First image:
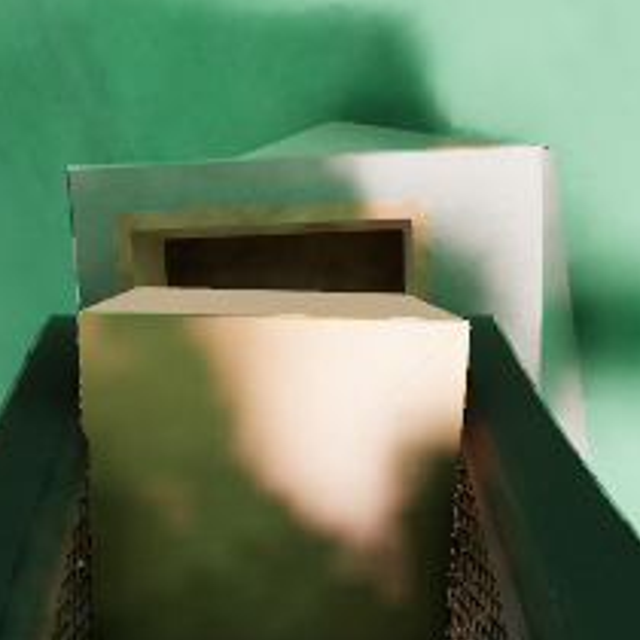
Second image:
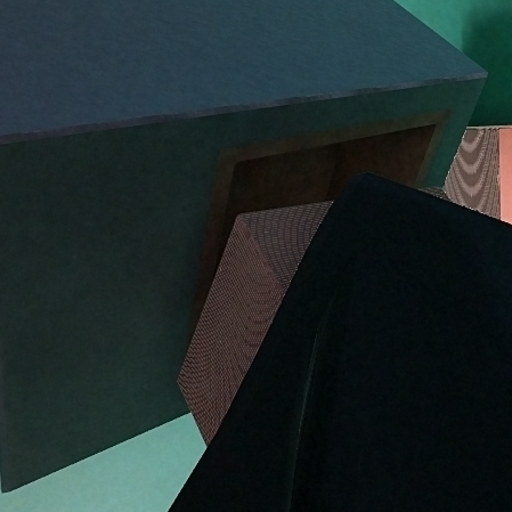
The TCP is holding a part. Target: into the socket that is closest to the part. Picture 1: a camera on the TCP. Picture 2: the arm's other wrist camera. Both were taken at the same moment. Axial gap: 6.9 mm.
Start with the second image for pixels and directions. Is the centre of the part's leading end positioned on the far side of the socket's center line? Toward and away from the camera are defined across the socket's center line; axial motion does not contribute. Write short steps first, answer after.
Leading end at (309, 280), socket at (319, 236)
Gap along the axis ≈ 6.9 mm
Pushed straight in, it lands at (282, 246)
Its miss has a component of 16.1 px towards the camera
Scale that way ≈ 3.98 px/mm
Offset = 16.1 / 3.98 = 4.0 mm
=> no

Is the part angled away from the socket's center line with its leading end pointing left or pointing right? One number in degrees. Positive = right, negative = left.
+6

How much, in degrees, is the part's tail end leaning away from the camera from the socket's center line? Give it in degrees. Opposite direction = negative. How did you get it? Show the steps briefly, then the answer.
If it were straight, the part would be seen about 59° from end-on
It's seen about 62° from end-on
Its tail end leans 62 - 59 = 3° away from the camera, so its leading end points towards the camera
=> +3

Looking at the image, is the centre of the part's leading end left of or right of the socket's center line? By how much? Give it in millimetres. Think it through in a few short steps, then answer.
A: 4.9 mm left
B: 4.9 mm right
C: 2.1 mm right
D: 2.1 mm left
Leading end at (309, 280), socket at (319, 236)
Gap along the axis ≈ 6.9 mm
Pushed straight in, it lands at (282, 246)
Its miss has a component of 35.6 px left
Scale that way ≈ 7.33 px/mm
Offset = 35.6 / 7.33 = 4.9 mm
=> A

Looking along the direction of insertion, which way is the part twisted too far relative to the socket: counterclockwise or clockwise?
clockwise

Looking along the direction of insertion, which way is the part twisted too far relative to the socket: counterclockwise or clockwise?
clockwise
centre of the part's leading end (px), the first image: (271, 421)
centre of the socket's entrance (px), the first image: (276, 361)
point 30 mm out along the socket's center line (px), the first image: (245, 388)
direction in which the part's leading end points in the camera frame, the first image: [-0.04, -0.25, 0.97]
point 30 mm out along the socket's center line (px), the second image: (458, 396)
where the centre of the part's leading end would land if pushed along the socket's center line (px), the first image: (277, 412)
